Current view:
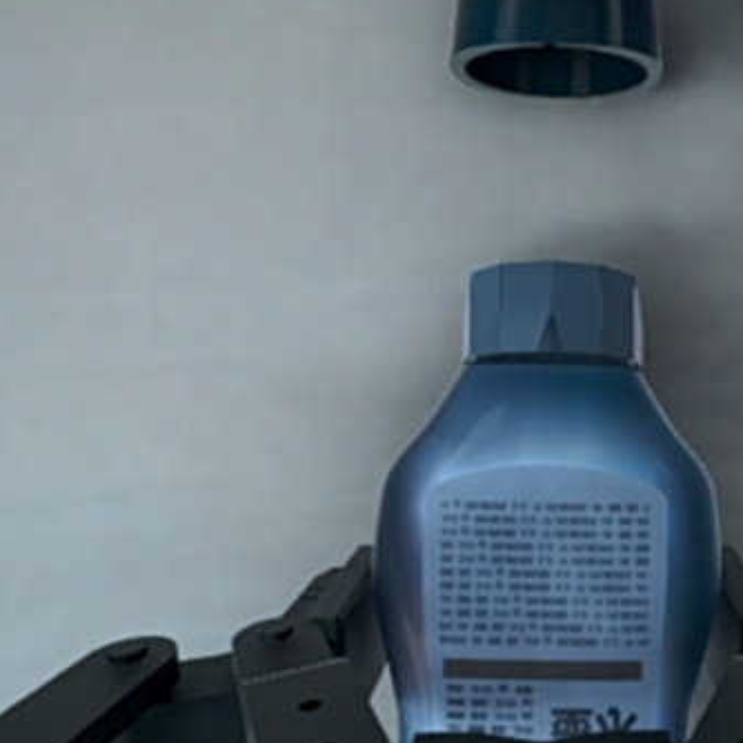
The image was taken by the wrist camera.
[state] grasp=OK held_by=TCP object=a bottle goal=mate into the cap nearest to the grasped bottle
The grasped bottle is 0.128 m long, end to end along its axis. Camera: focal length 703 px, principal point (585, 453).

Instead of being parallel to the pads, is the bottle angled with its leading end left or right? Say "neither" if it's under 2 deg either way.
neither

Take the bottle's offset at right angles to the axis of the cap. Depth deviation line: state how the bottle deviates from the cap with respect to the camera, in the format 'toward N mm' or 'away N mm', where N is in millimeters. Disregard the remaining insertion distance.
toward 2.6 mm

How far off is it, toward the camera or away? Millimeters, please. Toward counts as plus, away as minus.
+2.6 mm

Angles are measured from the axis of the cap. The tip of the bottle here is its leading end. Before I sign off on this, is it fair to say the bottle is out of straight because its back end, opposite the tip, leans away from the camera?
No

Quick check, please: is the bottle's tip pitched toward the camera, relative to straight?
No

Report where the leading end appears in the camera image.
(553, 285)

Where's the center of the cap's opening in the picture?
(556, 74)

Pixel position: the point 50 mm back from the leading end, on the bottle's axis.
(548, 537)

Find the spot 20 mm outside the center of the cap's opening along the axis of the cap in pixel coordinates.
(555, 187)

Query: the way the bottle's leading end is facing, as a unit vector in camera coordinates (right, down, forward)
[0.02, -1.00, 0.02]

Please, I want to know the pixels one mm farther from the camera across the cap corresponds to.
1.5

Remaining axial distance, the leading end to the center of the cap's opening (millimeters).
38.7 mm

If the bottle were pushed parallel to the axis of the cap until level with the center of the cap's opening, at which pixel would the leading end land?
(555, 70)

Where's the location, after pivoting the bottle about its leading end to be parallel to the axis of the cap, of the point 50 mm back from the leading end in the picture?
(551, 523)
